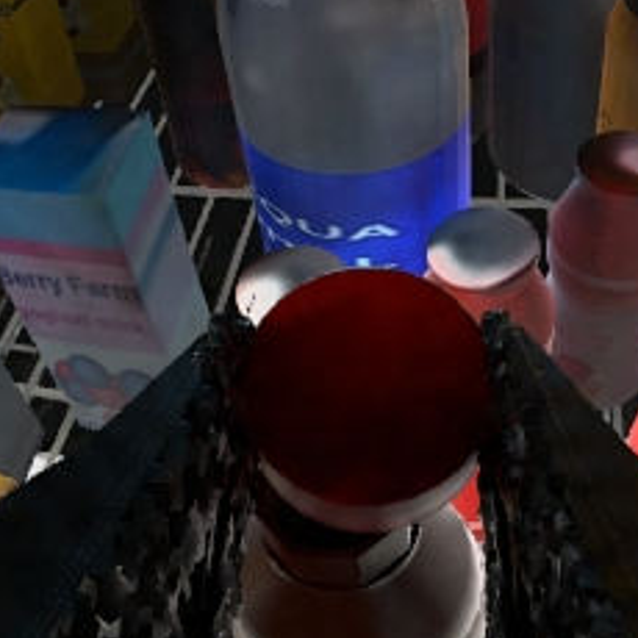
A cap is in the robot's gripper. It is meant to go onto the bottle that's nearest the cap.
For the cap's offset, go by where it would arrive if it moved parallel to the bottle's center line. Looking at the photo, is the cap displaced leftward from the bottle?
No
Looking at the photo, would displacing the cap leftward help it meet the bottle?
Yes
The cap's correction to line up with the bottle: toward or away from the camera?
Away
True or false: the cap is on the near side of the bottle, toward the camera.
True
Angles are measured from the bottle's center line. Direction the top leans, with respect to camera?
Toward the camera.
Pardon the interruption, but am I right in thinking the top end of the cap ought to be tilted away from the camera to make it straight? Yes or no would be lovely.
Yes
